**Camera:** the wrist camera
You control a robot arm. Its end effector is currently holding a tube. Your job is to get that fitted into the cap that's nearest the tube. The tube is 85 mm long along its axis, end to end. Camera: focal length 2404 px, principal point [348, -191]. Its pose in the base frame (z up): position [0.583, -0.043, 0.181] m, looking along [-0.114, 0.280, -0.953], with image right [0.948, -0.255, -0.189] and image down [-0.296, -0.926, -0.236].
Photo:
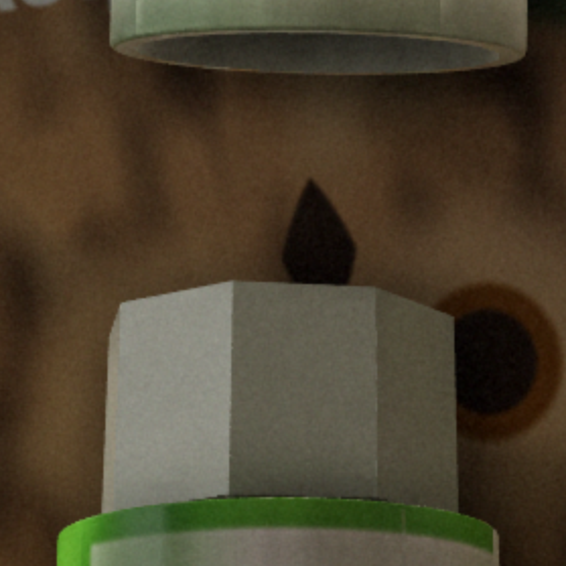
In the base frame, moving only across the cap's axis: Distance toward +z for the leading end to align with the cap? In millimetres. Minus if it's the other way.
-0.6
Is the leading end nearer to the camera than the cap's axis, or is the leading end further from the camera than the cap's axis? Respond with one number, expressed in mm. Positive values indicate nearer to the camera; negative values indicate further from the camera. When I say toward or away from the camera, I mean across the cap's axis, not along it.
0.1
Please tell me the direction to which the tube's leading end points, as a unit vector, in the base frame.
[0.21, 0.96, -0.21]
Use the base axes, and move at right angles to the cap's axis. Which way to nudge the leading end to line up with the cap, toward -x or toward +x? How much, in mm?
+x, 2.1 mm
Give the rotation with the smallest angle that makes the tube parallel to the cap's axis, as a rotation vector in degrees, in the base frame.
[13, -4, -4]
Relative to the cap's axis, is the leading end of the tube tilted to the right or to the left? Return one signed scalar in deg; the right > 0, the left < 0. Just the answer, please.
-1
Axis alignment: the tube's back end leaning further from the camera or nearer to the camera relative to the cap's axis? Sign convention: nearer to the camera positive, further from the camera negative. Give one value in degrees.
15
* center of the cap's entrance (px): [318, 53]
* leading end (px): [278, 326]
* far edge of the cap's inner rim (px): [316, 71]
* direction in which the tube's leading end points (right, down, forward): [-0.01, -0.90, 0.45]
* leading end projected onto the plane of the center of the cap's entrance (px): [285, 52]
